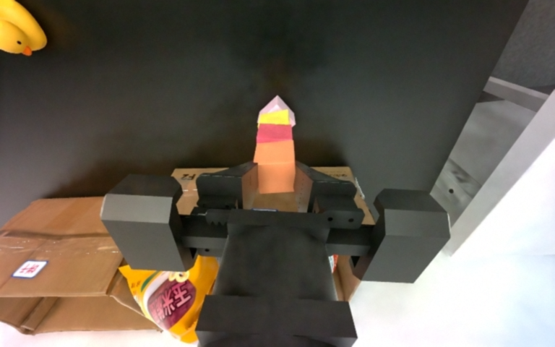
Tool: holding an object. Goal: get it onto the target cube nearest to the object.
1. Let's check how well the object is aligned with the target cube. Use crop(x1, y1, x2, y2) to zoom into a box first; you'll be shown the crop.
crop(220, 100, 320, 200)
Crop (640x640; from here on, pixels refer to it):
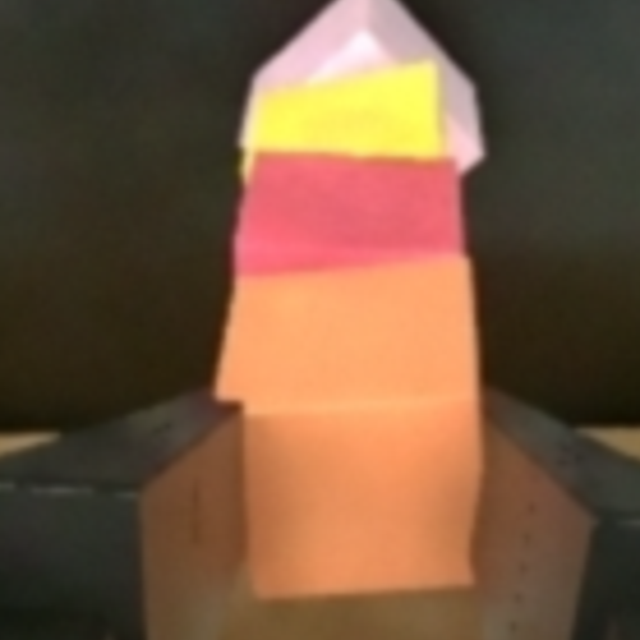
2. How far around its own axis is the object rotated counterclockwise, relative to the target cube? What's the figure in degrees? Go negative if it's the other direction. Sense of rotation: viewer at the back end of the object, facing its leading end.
9
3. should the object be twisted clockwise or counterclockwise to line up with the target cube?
clockwise
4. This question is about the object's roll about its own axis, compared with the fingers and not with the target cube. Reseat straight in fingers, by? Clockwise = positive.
+10°
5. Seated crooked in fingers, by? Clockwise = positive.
-10°
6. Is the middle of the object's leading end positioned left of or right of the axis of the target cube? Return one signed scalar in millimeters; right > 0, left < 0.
3.0
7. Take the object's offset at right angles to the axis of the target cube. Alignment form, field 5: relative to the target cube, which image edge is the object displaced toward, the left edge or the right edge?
Right edge
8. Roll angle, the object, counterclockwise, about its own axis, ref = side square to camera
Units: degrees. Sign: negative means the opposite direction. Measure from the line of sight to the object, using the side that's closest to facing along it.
9
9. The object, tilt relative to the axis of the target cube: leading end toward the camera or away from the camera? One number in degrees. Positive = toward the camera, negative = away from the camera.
1
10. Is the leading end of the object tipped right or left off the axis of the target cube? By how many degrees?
0 deg
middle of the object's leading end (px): [365, 358]
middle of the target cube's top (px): [347, 351]
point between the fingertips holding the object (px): [374, 400]
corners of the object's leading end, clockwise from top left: [236, 274], [469, 253], [483, 435], [274, 451]
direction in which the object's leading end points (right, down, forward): [0.03, -0.65, 0.76]
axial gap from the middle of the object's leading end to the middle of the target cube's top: 2.1 mm
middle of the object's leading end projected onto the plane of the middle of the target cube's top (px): [366, 351]
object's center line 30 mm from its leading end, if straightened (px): [361, 479]
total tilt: 1 deg
